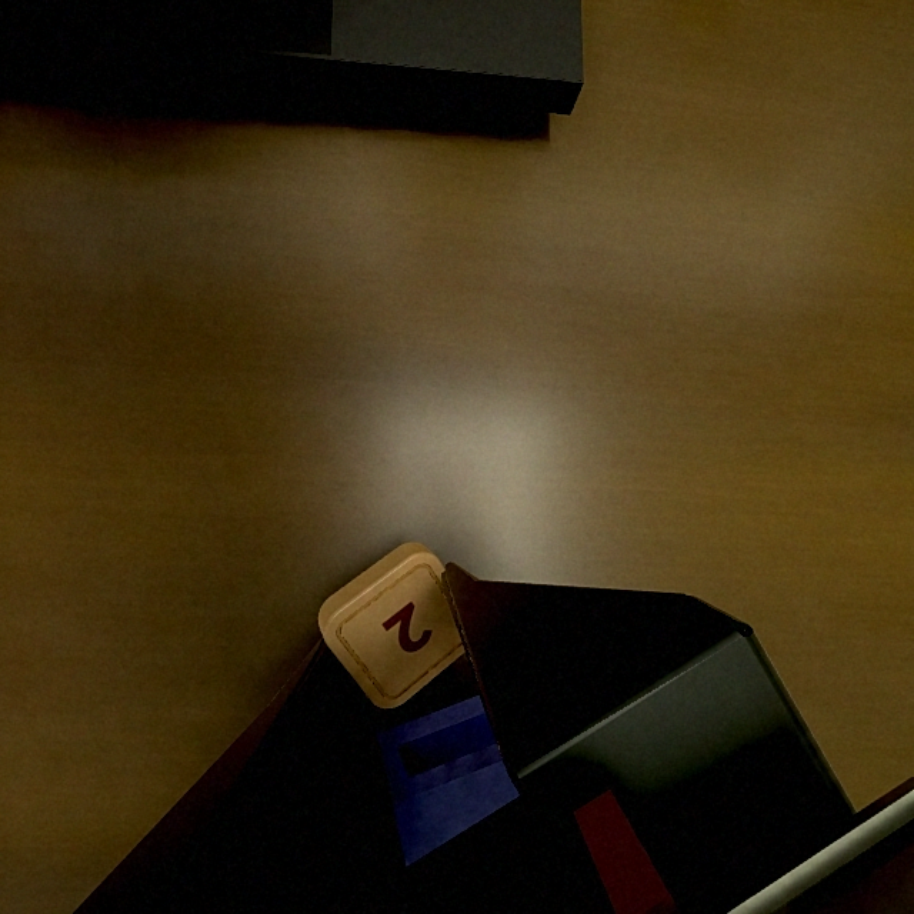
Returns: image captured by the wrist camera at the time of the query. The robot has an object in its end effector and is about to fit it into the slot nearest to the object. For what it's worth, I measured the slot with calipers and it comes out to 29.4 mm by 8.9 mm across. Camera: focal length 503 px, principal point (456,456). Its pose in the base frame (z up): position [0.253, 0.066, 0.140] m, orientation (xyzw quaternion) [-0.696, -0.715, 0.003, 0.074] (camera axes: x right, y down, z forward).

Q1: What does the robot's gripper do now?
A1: Swing the object's rear end 13.9° right, pivoting on its leading end. Roll it 13.3° clockwise, as seen from its rear end. Move the object 1.9 mm right and 8.3 mm closer to the camera. Then guide it straight in.
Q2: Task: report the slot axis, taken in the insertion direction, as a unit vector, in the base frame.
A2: [0.88, 0.30, -0.37]
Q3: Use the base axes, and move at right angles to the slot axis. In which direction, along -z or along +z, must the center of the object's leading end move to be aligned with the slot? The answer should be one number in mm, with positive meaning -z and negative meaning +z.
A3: -7.6
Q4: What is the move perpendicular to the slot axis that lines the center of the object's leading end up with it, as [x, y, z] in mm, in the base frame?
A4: [2.2, 3.1, 7.6]
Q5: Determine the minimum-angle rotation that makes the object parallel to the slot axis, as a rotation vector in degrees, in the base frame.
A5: [-4, -3, -13]
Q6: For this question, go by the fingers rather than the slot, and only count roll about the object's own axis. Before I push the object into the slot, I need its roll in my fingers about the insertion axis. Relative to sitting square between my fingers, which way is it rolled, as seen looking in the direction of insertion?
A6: Counterclockwise
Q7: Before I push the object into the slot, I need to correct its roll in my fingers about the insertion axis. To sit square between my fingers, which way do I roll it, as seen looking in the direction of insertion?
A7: Clockwise
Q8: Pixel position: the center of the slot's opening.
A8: (463,738)
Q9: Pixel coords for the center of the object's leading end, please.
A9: (431,667)
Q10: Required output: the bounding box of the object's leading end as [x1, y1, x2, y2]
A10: [382, 625, 481, 714]
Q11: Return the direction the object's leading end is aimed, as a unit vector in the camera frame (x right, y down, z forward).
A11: [0.45, 0.82, 0.35]
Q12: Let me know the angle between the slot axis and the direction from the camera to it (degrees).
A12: 44.2
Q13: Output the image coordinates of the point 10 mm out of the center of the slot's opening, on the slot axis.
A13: (452,703)
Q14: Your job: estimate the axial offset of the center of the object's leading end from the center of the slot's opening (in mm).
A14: 13.9
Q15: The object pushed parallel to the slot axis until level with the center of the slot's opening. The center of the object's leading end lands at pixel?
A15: (446,714)
